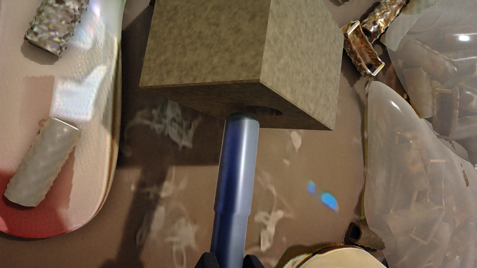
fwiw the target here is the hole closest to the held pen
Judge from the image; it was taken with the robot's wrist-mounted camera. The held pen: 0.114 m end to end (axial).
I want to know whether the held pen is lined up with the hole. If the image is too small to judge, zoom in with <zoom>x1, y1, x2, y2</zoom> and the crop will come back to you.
<zoom>170, 78, 360, 268</zoom>
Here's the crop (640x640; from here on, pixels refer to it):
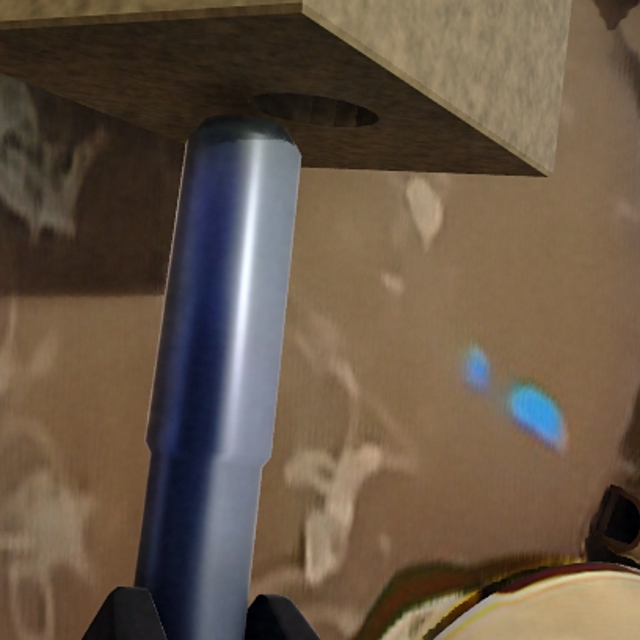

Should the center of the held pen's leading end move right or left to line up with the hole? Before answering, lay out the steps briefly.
Leading end at (246, 128), hole at (313, 111)
Gap along the axis ≈ 3.1 mm
Pushed straight in, it lands at (250, 101)
Its miss has a component of 63.8 px left
Scale that way ≈ 9.07 px/mm
Offset = 63.8 / 9.07 = 7.0 mm
Final answer: right

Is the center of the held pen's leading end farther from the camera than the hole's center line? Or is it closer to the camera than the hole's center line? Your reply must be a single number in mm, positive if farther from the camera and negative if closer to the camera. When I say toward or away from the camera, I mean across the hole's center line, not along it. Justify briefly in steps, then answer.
Leading end at (246, 128), hole at (313, 111)
Gap along the axis ≈ 3.1 mm
Pushed straight in, it lands at (250, 101)
Its miss has a component of 0.9 px closer to the camera
Scale that way ≈ 1.96 px/mm
Offset = 0.9 / 1.96 = 0.5 mm
Final answer: -0.5

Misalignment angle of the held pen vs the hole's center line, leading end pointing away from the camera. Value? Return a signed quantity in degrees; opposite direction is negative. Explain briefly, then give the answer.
Leading end at (246, 128)
50 mm back along its center line: (188, 611)
If it were straight, that would be at (177, 598)
The difference has a component of 13.6 px closer to the camera
At about 2.63 px/mm, that's 13.6 / 2.63 = 5.2 mm
Its tail end leans asin(5.2 / 50) = 6° that way, so its leading end points farther from the camera
Final answer: +6

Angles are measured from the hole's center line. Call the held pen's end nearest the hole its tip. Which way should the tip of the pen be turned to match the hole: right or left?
Right

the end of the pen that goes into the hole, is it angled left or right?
left
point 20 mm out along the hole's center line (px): (288, 291)
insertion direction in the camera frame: [0.14, -0.98, 0.13]
